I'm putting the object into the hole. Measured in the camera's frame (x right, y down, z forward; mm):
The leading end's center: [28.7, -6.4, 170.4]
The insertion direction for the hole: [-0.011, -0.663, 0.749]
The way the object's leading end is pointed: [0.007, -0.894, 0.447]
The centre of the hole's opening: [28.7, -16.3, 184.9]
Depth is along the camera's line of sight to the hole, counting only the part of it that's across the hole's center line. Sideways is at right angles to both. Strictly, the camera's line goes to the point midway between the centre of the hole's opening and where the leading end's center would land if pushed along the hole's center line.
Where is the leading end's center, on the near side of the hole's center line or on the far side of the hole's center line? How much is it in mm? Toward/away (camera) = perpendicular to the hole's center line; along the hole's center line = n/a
2.2 mm to the near side
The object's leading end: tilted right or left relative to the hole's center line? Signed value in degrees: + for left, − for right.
-6.7
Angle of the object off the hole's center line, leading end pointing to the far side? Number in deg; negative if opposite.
-21.0
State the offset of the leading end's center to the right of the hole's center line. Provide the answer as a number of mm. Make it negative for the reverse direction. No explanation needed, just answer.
+0.4
